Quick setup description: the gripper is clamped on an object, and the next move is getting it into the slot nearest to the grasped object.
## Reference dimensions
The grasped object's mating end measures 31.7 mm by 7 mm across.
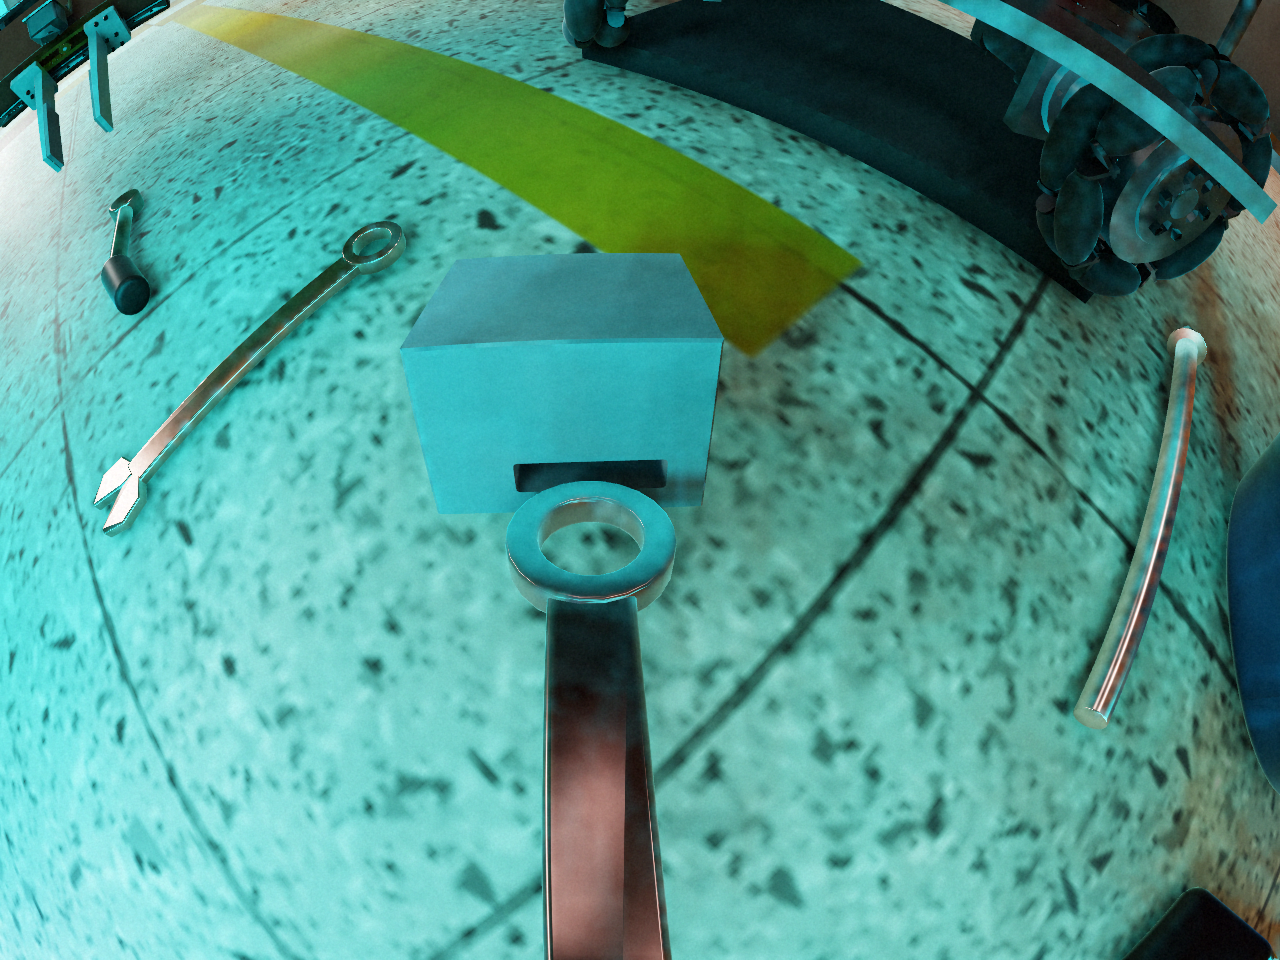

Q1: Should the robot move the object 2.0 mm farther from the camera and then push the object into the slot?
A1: No. That move goes the wrong way. Shift the object 2.0 mm closer to the camera. Then slide it straight in.
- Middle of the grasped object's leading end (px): (590, 492)
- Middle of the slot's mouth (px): (590, 476)
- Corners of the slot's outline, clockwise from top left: (512, 464), (668, 459), (665, 487), (516, 492)
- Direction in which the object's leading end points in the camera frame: [-0.08, -0.63, 0.77]
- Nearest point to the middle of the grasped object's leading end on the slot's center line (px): (591, 484)
